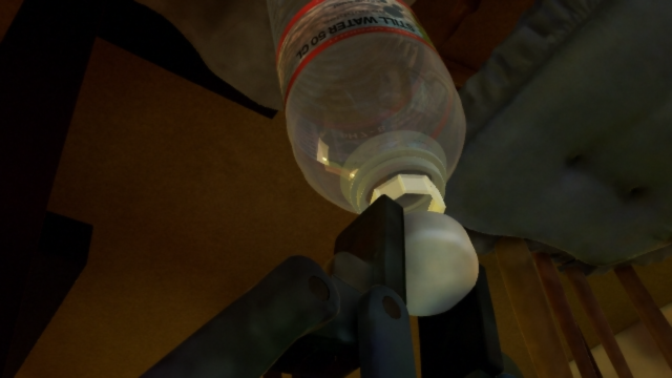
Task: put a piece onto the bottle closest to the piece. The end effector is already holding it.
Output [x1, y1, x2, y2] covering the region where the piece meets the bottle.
[320, 140, 490, 310]
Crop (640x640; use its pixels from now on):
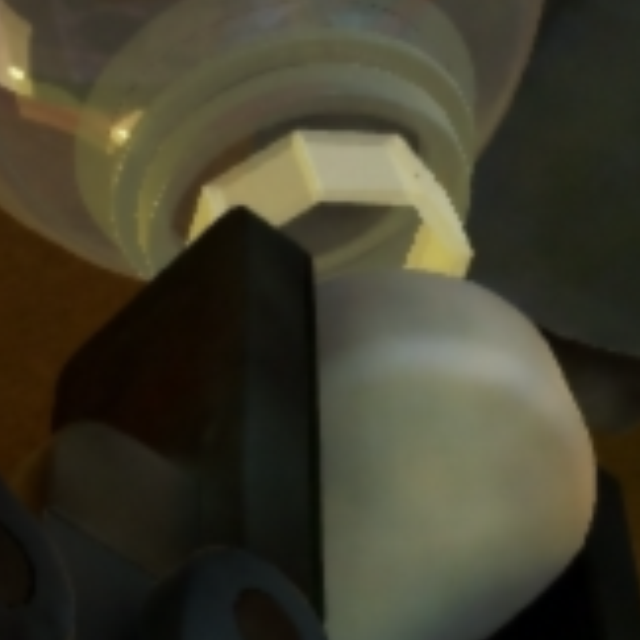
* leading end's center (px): (376, 432)
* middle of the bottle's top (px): (335, 289)
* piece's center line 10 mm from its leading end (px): (404, 512)
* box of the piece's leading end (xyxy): [186, 266, 565, 586]
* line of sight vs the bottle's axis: 46.6°
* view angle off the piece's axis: 35.4°
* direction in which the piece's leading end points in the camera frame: [-0.07, -0.45, 0.89]
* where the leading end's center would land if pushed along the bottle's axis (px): (313, 260)
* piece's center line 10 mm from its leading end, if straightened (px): (414, 536)
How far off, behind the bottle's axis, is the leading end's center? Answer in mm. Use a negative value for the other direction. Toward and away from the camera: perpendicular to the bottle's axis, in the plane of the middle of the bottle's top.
-4.0
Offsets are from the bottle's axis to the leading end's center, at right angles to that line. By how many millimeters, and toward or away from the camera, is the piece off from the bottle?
4.0 mm toward the camera.
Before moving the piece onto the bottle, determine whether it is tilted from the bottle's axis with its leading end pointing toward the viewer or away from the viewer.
away
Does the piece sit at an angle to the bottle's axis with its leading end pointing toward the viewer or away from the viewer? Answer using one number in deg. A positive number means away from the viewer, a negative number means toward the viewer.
14.9
